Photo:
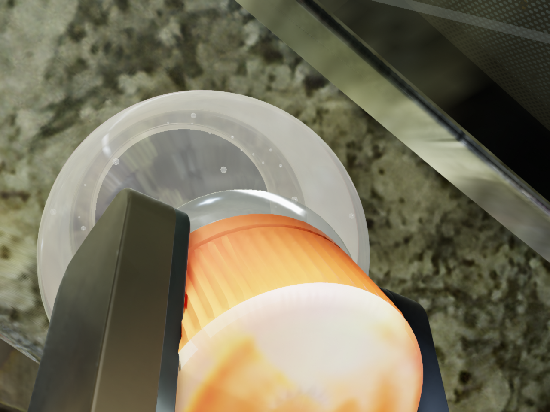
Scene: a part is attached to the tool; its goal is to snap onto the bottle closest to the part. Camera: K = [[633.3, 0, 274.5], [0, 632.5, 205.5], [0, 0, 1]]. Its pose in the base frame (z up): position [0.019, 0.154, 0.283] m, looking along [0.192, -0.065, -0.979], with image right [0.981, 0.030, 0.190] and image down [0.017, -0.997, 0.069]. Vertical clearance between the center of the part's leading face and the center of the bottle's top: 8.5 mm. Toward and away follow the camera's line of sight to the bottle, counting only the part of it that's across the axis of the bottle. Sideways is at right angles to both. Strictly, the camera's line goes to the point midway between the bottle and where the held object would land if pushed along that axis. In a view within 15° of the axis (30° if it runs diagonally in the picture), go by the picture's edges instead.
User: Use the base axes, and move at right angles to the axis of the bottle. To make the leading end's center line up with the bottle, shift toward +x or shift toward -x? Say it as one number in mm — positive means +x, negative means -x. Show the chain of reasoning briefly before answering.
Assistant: Move to the right ≈ 0.8 mm, along [0.86, 0.51, 0.00]
Move away from the viewer ≈ 0.7 mm, along [0.51, -0.86, 0.00]
x: 0.8 × 0.86 + 0.7 × 0.51 = 1.0 mm
So: 1.0
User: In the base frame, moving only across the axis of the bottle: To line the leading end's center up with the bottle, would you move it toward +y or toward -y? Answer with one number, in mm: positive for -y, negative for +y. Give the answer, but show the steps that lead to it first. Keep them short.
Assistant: Move to the right ≈ 0.8 mm, along [0.86, 0.51, 0.00]
Move away from the viewer ≈ 0.7 mm, along [0.51, -0.86, 0.00]
y: 0.8 × 0.51 + 0.7 × -0.86 = -0.2 mm
So: 0.2
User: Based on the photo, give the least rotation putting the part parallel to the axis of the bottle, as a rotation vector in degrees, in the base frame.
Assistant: [-16, -9, 0]
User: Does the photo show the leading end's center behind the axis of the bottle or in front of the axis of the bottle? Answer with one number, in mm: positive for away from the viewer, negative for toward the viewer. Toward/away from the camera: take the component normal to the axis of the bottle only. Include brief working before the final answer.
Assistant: Leading end at (246, 329), bottle at (244, 314)
Gap along the axis ≈ 8.5 mm
Pushed straight on, it lands at (236, 312)
Its miss has a component of 4.9 px toward the viewer
Scale that way ≈ 7.36 px/mm
Offset = 4.9 / 7.36 = 0.7 mm
So: -0.7
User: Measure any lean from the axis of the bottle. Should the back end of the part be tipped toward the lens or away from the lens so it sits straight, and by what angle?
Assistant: Toward the lens, 19°
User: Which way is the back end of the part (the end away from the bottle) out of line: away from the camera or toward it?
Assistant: Away from the camera
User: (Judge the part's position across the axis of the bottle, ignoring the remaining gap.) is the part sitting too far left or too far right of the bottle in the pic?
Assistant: too far left
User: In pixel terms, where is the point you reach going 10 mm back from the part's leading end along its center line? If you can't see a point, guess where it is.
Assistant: (273, 379)
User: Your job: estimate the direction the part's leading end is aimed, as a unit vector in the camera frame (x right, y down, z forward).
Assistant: [-0.32, -0.35, 0.88]
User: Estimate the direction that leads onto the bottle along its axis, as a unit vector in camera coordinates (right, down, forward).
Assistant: [-0.19, -0.07, 0.98]
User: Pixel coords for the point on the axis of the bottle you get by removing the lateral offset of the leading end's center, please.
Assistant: (254, 331)
